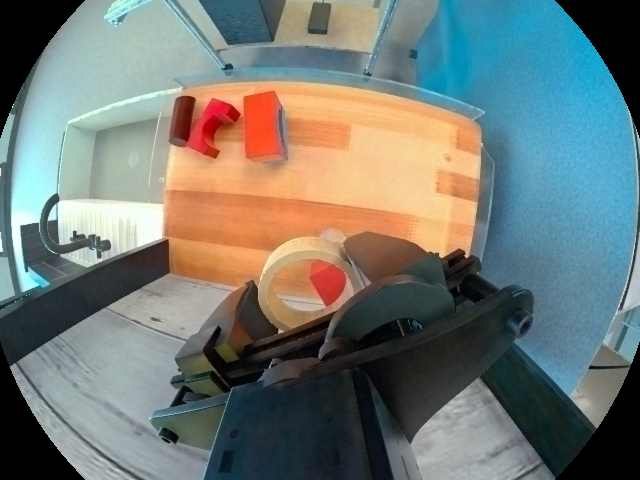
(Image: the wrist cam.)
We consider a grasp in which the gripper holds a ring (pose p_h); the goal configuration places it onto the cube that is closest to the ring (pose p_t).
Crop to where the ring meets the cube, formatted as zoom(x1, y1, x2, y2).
zoom(210, 150, 430, 370)
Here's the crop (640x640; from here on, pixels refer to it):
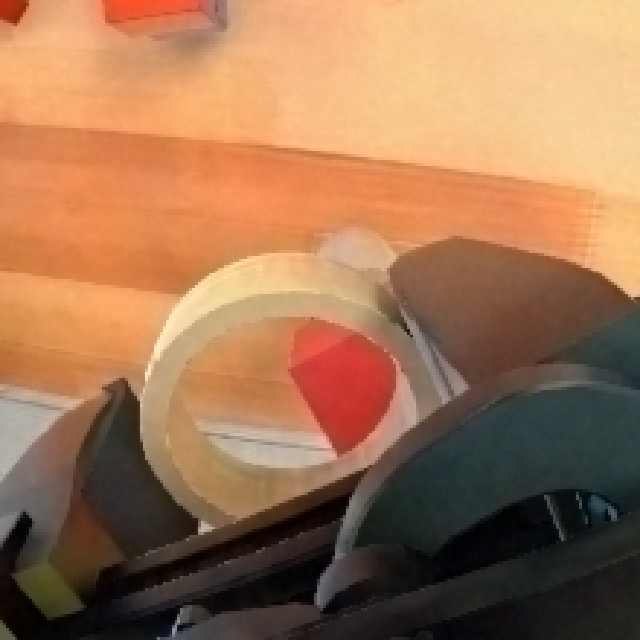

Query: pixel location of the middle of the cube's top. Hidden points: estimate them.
[383, 398]

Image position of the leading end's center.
[288, 379]

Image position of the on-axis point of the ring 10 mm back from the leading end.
[290, 413]

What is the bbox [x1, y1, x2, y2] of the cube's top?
[285, 302, 477, 484]

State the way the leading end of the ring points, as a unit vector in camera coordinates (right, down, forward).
[-0.07, -0.32, 0.95]

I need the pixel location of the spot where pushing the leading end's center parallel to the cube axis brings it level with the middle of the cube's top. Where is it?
[297, 326]

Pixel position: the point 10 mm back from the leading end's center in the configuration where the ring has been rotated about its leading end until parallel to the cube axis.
[284, 403]

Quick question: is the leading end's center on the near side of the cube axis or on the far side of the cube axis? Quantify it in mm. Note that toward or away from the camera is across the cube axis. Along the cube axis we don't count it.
Near side, 16 mm

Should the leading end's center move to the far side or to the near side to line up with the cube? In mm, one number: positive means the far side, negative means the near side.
16

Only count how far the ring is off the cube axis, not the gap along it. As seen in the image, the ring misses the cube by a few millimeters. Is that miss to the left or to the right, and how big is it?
To the left, 16 mm

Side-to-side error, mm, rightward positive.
-16 mm

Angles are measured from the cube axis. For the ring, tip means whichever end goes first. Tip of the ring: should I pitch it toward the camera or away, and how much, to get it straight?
Away, 10°

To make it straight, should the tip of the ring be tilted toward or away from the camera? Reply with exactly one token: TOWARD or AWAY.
AWAY
